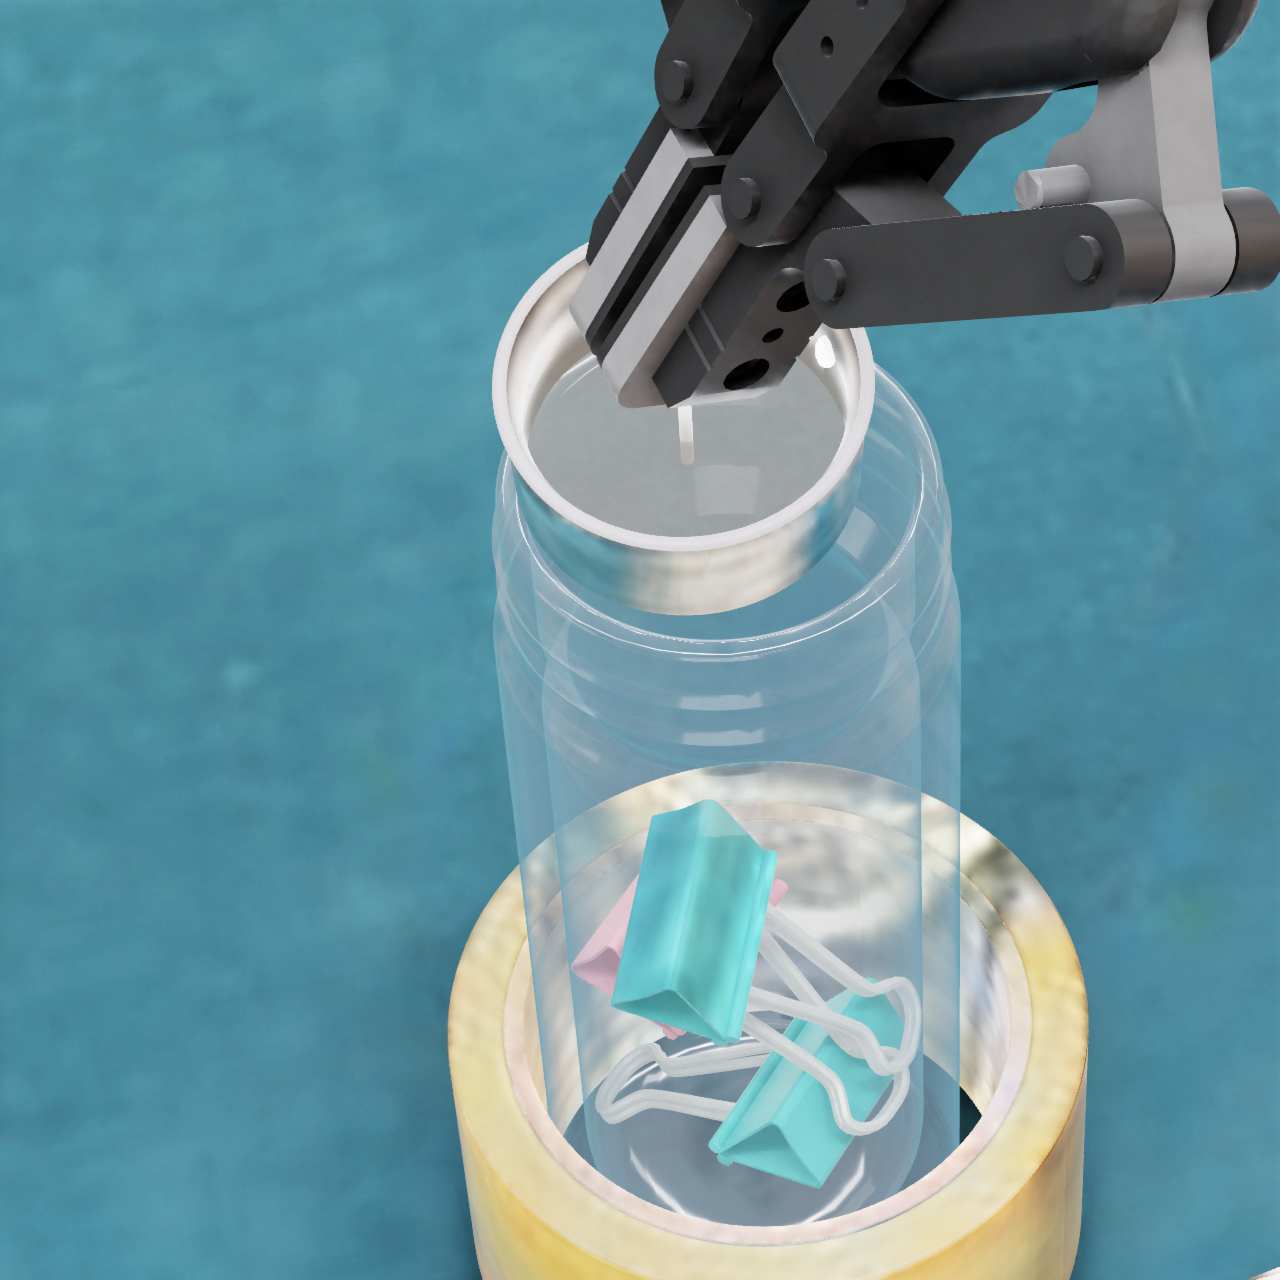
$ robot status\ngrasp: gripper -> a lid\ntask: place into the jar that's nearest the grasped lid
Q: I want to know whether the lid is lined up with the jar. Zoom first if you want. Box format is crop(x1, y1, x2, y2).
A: crop(380, 200, 1100, 920)
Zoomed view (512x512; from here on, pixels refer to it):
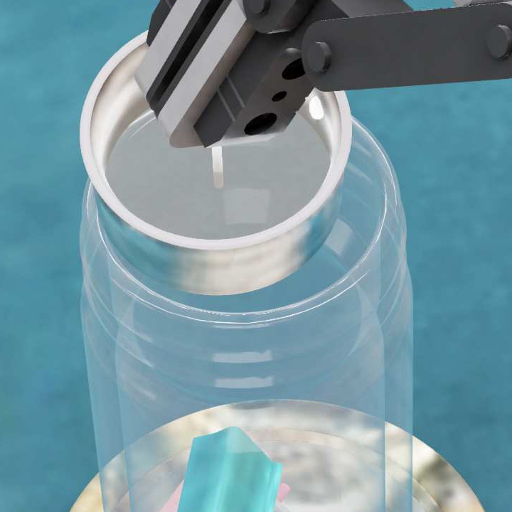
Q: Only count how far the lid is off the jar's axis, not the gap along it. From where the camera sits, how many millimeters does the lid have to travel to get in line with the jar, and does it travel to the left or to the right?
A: 4 mm, to the right
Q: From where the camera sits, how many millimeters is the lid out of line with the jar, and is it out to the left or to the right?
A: 4 mm, to the left
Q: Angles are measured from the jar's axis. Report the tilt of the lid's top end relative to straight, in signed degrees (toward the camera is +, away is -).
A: +10.5°
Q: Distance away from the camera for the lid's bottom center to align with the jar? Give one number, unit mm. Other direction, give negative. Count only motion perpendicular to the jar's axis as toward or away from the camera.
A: +1
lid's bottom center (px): x=218, y=185
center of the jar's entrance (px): x=240, y=199
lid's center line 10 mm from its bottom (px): x=217, y=159
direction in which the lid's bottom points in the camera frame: [0.04, 0.46, 0.89]
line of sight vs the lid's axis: 29.5°
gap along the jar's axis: 6 mm
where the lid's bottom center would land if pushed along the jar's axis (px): x=220, y=206
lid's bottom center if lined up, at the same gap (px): x=239, y=178
